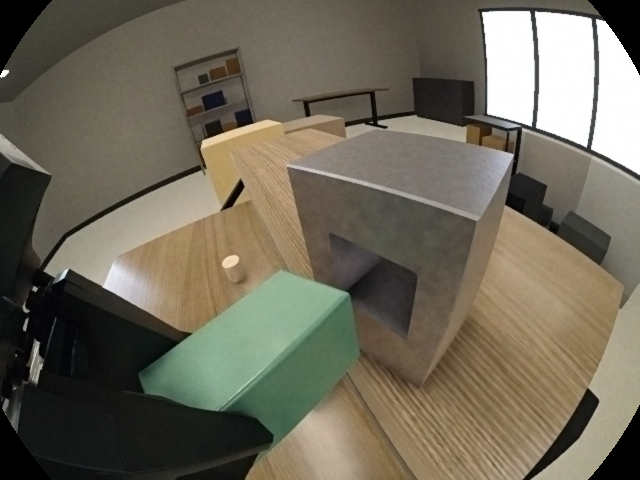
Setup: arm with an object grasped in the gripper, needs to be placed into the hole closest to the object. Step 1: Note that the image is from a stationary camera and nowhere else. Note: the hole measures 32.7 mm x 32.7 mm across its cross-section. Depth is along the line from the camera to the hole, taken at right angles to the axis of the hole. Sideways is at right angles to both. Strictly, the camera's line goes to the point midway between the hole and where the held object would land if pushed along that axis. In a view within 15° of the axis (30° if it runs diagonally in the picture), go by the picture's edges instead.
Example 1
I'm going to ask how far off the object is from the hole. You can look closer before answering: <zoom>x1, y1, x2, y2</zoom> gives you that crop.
<zoom>120, 110, 490, 480</zoom>
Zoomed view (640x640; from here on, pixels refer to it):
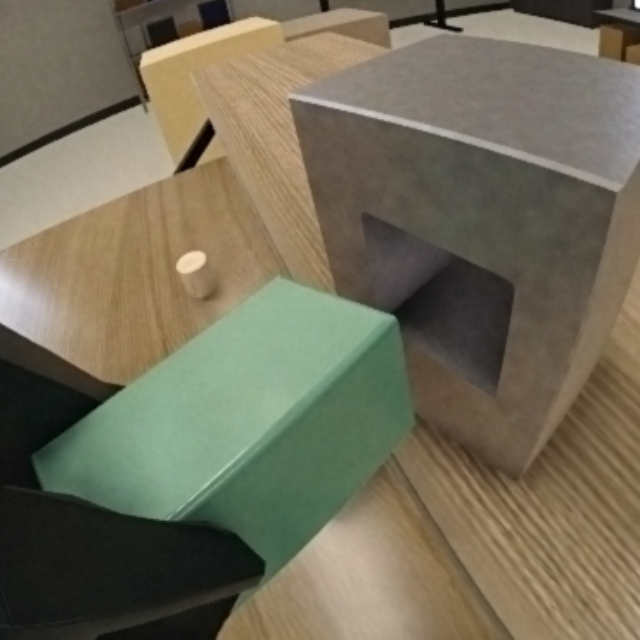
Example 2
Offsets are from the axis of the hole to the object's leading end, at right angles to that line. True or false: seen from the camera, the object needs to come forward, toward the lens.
True
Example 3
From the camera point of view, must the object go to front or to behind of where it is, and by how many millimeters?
To front, 12.6 mm
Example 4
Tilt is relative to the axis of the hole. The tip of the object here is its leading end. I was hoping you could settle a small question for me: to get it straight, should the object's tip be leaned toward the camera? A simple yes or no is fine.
Yes
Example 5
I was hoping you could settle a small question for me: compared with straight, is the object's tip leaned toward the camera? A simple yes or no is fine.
No
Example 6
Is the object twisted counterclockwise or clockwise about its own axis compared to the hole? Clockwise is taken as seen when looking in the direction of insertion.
counterclockwise
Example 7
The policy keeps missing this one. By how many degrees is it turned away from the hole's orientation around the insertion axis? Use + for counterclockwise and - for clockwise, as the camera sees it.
8°
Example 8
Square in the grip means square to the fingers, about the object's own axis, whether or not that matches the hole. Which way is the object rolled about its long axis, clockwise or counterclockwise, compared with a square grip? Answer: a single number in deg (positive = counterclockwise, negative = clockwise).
0
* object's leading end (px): (348,348)
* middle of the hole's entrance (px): (431,309)
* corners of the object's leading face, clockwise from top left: (279,270), (399,313), (418,422), (315,371)
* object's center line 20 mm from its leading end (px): (278,414)
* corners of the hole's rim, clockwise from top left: (359,209), (515,283), (495,398), (379,323)
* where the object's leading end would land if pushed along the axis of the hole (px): (393,311)
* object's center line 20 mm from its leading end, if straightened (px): (271,411)
